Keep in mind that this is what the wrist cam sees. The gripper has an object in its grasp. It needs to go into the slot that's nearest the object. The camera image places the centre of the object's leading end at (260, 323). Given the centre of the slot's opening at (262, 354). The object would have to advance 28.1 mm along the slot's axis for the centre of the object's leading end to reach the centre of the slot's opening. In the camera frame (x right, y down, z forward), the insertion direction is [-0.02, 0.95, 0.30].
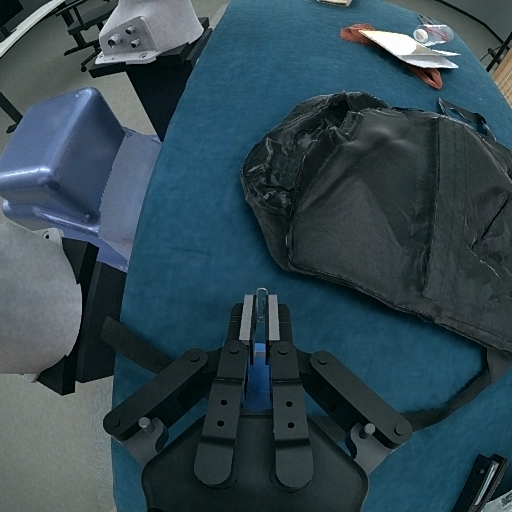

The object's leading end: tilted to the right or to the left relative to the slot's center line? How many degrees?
Right, 1°

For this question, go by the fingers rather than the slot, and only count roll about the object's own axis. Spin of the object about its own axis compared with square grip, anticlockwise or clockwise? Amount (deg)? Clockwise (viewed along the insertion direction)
Unclear from this view: somewhere between 8° clockwise and 26° anticlockwise. A closer look or another angle would help.

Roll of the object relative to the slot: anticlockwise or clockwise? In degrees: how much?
Hard to tell from this view: probably between 17° clockwise and 17° anticlockwise. A closer look or another angle would help.

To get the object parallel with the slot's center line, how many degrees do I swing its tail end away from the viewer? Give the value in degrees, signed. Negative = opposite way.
14

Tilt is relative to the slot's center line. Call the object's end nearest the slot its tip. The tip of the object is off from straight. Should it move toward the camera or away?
toward

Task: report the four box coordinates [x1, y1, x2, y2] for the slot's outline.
[254, 351, 271, 356]

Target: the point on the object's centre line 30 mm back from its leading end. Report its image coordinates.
(261, 287)

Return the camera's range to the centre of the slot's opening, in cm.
18.9 cm

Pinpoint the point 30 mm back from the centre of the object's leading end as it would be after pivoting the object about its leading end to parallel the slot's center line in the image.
(262, 281)

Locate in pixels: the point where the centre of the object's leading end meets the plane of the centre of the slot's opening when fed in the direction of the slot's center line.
(259, 355)

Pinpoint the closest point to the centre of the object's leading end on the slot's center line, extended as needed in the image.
(264, 321)
